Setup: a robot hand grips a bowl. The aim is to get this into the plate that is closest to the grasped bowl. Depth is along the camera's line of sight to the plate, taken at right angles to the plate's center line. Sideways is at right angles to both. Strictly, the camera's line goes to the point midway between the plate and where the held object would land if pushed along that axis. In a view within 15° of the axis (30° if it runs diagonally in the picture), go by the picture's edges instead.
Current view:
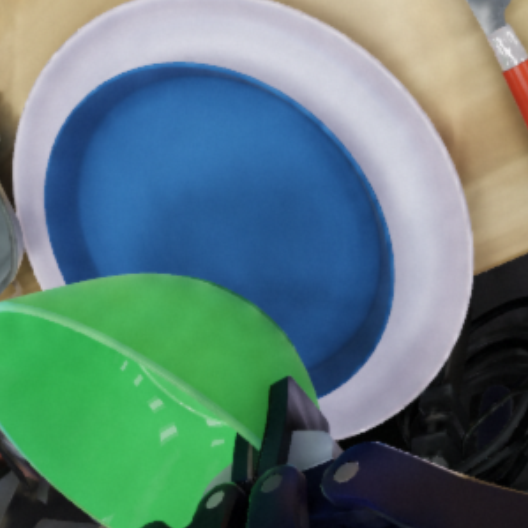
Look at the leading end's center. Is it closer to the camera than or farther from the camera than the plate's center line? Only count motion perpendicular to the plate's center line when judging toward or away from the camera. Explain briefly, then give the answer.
Leading end at (211, 355), plate at (194, 261)
Gap along the axis ≈ 29.7 mm
Pushed straight in, it lands at (238, 318)
Its miss has a component of 15.6 px farther from the camera
Scale that way ≈ 1.59 px/mm
Offset = 15.6 / 1.59 = 9.8 mm
Answer: Farther
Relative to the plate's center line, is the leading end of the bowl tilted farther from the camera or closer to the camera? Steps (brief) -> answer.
If it were straight, the bowl would be seen about 47° from end-on
It's seen about 54° from end-on
Its rear end leans 54 - 47 = 7° farther from the camera, so its leading end points closer to the camera
Answer: Closer
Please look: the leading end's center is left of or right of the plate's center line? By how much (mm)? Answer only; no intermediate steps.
Right, 33.1 mm
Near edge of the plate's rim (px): (304, 112)
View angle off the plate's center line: 40°
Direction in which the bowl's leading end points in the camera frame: [0.47, -0.46, 0.75]
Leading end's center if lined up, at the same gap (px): (162, 293)
